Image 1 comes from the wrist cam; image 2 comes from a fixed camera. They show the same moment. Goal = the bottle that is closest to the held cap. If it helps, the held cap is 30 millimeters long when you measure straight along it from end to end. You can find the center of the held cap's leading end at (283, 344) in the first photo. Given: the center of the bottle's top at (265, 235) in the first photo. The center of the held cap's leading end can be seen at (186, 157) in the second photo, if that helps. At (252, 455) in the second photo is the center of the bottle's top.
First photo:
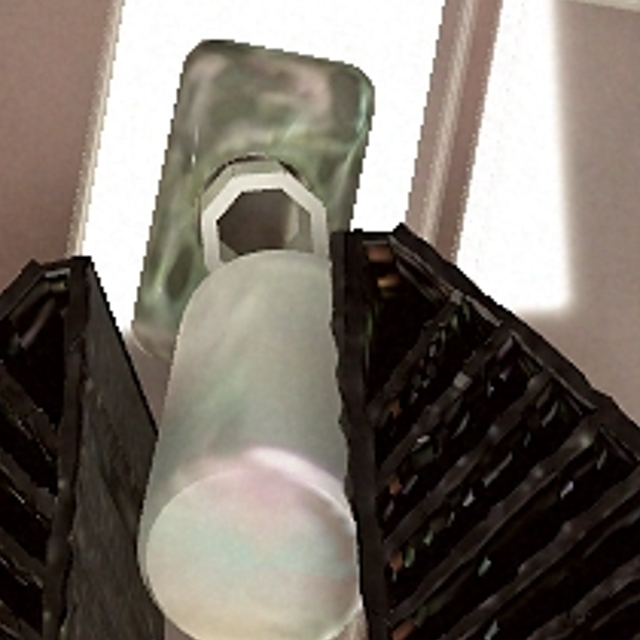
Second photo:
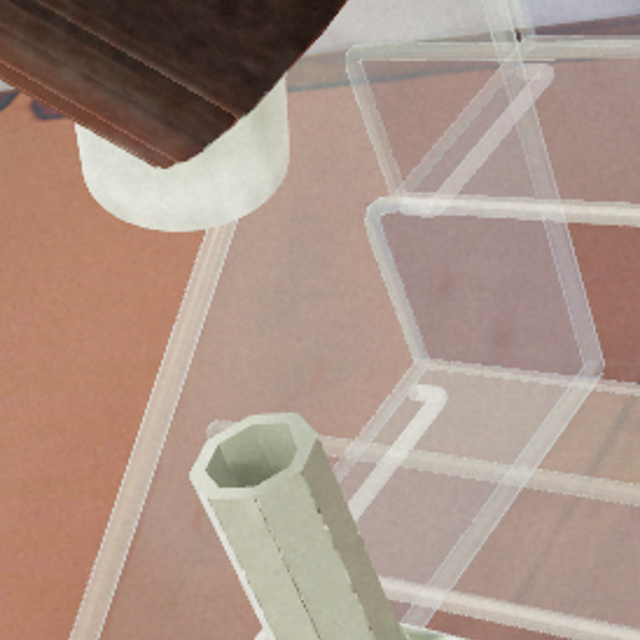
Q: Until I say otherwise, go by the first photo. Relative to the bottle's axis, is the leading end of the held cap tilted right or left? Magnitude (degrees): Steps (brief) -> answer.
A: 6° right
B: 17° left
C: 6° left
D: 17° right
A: Leading end at (283, 344)
30 mm back along its center line: (256, 565)
If it were straight, that would be at (303, 404)
The difference has a component of 45.2 px left
At about 15.66 px/mm, that's 45.2 / 15.66 = 2.9 mm
Its tail end leans asin(2.9 / 30) = 6° that way, so its leading end points right
So: A
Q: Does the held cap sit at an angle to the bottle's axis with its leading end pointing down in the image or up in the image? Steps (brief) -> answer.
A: Leading end at (283, 344)
30 mm back along its center line: (256, 565)
If it were straight, that would be at (303, 404)
The difference has a component of 167.2 px down in the image
At about 15.56 px/mm, that's 167.2 / 15.56 = 10.7 mm
Its tail end leans asin(10.7 / 30) = 21° that way, so its leading end points up in the image
So: Up
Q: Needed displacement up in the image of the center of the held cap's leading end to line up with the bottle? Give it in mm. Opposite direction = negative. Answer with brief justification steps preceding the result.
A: Leading end at (283, 344), bottle at (265, 235)
Gap along the axis ≈ 30.7 mm
Pushed straight on, it lands at (268, 301)
Its miss has a component of 65.8 px down in the image
Scale that way ≈ 10.85 px/mm
Offset = 65.8 / 10.85 = 6.1 mm
So: 6.1
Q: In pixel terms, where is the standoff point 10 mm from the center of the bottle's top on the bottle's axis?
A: (269, 244)
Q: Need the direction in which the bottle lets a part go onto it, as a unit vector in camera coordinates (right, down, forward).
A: [0.00, -0.04, 1.00]
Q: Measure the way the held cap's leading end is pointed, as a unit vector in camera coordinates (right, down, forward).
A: [0.10, -0.39, 0.91]
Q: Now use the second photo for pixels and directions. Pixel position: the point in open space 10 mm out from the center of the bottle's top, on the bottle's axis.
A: (213, 368)
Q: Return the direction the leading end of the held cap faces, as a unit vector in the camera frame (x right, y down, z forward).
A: [0.04, 0.59, 0.80]
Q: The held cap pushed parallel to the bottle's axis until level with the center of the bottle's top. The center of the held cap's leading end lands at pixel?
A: (312, 453)
